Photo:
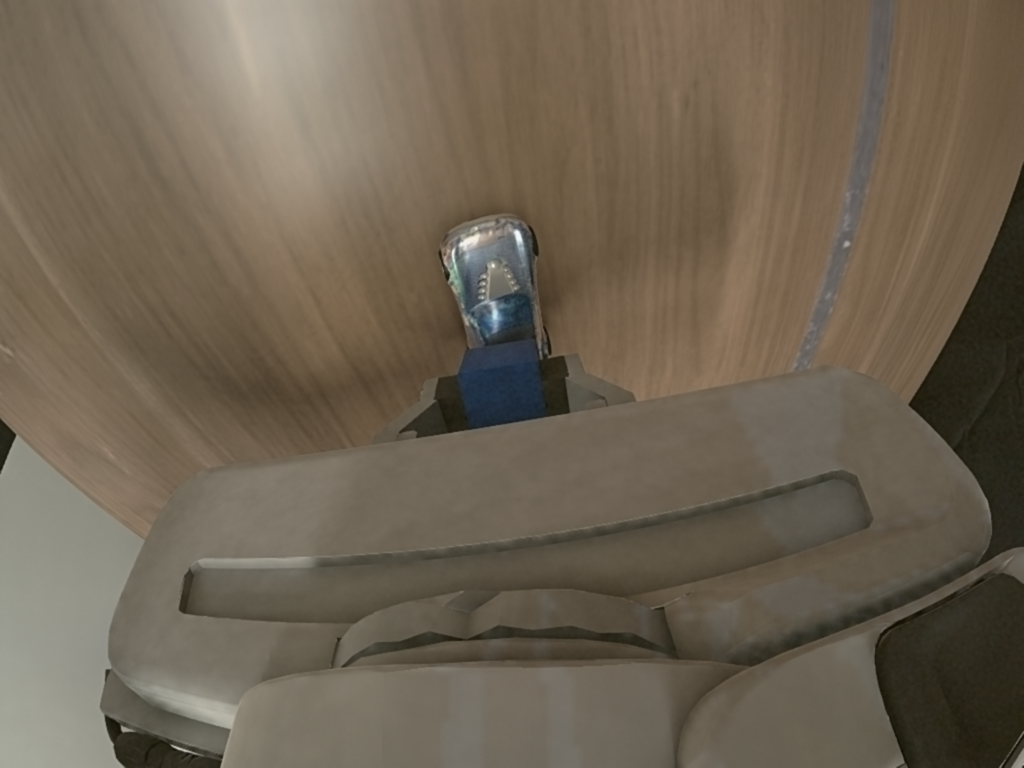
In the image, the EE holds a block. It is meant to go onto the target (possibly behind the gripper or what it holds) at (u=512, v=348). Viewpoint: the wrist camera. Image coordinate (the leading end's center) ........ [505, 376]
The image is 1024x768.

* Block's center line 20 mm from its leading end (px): [504, 398]
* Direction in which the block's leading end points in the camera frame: [0.01, -0.37, 0.93]
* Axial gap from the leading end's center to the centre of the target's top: 9.7 mm
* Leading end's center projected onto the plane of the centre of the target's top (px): [499, 358]
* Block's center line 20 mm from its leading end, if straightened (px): [520, 417]

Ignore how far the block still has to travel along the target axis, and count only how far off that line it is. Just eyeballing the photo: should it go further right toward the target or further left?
It should go further right.

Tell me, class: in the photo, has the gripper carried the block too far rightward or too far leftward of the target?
It has carried it too far leftward.

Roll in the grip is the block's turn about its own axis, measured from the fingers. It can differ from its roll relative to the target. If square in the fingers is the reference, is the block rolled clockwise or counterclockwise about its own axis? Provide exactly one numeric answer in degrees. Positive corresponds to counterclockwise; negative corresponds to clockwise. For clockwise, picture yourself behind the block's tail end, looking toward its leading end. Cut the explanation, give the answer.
-1

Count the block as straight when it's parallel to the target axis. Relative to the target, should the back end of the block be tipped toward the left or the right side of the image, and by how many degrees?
Toward the right side, 7 degrees

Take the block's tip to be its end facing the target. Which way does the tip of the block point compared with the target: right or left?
Right

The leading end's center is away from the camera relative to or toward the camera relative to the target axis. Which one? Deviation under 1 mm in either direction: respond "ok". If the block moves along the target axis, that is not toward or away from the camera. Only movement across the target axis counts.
Away

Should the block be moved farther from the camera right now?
No

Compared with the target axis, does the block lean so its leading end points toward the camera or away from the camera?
Away

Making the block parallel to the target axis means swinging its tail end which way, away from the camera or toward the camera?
Away
